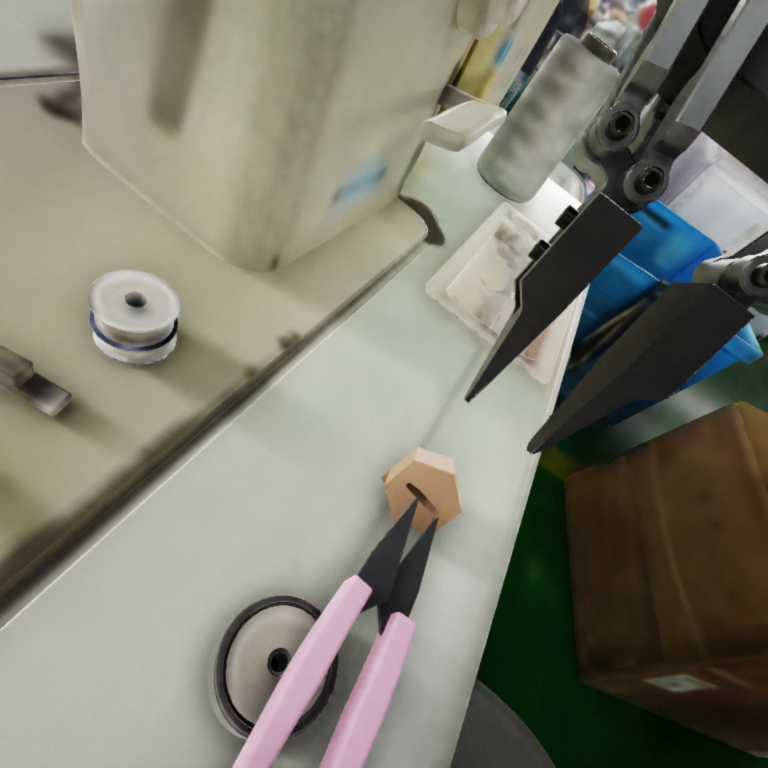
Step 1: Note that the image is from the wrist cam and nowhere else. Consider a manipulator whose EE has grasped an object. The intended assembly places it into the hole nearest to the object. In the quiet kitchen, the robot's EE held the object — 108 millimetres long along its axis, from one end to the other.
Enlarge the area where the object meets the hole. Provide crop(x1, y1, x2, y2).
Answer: crop(300, 450, 500, 650)
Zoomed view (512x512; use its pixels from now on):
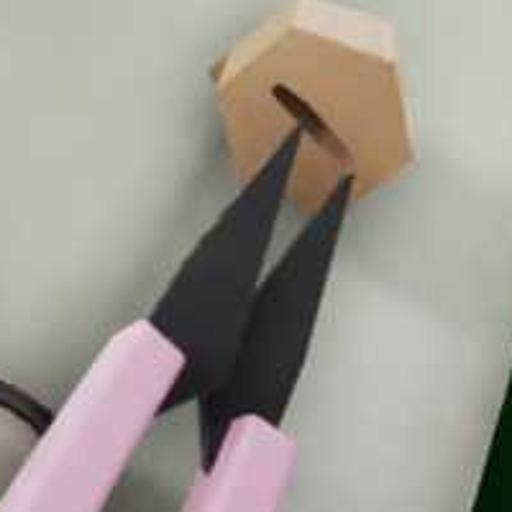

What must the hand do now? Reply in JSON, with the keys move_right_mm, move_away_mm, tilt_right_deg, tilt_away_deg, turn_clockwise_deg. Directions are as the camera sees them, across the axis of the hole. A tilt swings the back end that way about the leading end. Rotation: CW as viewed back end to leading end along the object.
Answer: {"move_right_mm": -2.0, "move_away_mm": -1.2, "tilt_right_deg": 16, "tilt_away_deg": -28, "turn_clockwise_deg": 0}

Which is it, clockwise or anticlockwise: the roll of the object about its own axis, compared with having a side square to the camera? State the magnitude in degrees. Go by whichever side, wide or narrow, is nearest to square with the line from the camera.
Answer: clockwise, 26.3°
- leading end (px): (326, 147)
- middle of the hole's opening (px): (313, 125)
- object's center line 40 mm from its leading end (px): (178, 439)
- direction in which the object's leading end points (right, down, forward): [0.45, -0.55, 0.71]
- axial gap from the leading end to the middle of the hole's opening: 3 mm
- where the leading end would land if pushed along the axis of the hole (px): (327, 136)
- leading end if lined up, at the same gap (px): (312, 135)
